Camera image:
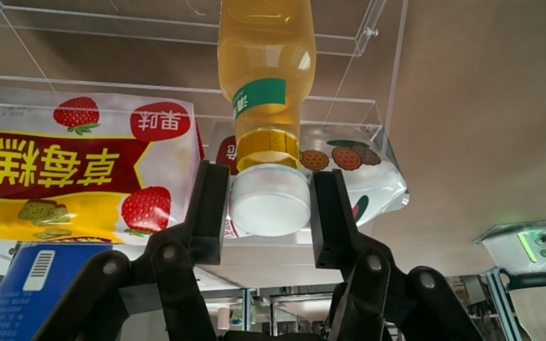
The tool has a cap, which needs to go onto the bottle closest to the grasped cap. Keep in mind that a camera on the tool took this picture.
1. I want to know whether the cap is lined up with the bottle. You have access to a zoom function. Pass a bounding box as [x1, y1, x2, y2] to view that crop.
[200, 110, 340, 250]
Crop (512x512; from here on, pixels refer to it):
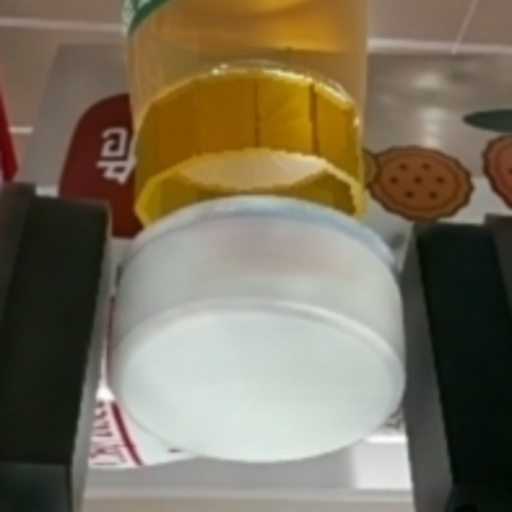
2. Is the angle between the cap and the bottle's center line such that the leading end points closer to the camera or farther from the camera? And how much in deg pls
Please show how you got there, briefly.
Leading end at (258, 287)
10 mm back along its center line: (257, 347)
If it were straight, that would be at (259, 355)
The difference has a component of 5.8 px closer to the camera
At about 2.88 px/mm, that's 5.8 / 2.88 = 2.0 mm
Its tail end leans asin(2.0 / 10) = 12° that way, so its leading end points farther from the camera
Answer: Farther, 12°
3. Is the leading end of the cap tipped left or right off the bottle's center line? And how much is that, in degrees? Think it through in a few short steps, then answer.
Leading end at (258, 287)
10 mm back along its center line: (257, 347)
If it were straight, that would be at (259, 355)
The difference has a component of 2.4 px left
At about 7.53 px/mm, that's 2.4 / 7.53 = 0.3 mm
Its tail end leans asin(0.3 / 10) = 2° that way, so its leading end points right
Answer: Right, 2°
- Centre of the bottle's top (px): (251, 210)
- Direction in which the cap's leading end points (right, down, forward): [0.01, -0.76, 0.65]
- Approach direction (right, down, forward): [-0.03, -0.88, 0.48]
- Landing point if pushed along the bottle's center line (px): (256, 209)
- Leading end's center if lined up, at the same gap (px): (252, 287)
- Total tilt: 12°
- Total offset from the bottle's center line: 0.8 mm
